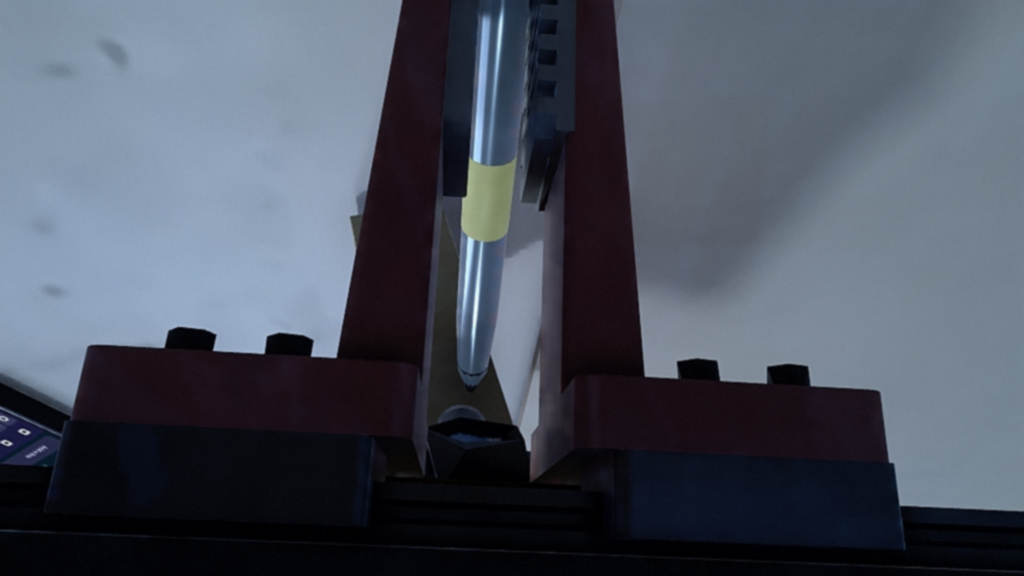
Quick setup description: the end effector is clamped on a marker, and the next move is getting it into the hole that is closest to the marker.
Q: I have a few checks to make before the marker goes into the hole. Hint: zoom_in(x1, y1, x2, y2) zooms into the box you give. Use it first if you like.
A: zoom_in(380, 300, 560, 480)
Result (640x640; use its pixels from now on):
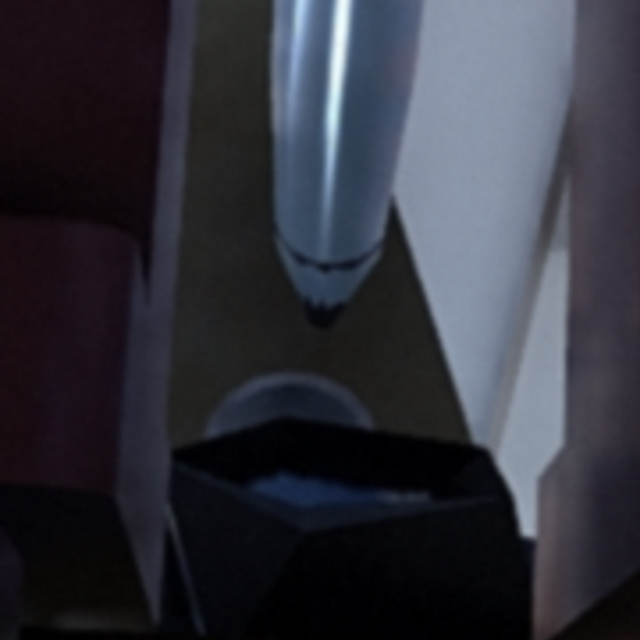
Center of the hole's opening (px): [290, 443]
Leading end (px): [322, 315]
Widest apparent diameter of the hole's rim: 146 px
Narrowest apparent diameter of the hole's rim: 121 px
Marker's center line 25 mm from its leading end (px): [344, 67]
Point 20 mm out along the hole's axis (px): [286, 251]
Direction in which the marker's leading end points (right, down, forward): [-0.09, 0.68, 0.72]
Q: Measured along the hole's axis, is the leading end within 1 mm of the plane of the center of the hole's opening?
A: No
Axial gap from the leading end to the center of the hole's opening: 3.0 mm
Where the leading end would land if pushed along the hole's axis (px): [322, 342]
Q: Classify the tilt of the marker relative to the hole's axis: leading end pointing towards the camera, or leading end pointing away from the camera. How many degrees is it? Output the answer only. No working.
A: Away, 1.2 degrees
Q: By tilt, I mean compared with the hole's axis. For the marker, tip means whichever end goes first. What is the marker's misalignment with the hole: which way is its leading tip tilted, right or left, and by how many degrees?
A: Left, 3.0 degrees
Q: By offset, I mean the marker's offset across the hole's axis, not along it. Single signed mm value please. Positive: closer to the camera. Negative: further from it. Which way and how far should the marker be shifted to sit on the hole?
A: 7.9
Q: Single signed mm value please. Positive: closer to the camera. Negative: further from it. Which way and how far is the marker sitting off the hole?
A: -7.9
